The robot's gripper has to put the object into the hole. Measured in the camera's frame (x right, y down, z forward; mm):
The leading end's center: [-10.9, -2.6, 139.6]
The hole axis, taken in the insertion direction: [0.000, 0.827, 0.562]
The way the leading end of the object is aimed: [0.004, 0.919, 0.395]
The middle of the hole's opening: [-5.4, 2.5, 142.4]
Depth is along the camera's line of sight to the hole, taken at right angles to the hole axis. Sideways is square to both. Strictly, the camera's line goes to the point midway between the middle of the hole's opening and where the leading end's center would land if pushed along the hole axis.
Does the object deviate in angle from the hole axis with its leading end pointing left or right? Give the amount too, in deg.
0.5° left

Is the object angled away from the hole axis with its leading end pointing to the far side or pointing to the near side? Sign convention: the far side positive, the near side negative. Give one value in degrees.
-10.9

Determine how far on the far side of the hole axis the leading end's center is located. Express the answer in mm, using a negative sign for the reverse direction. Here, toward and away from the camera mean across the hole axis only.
+1

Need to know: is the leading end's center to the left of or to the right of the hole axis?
Left
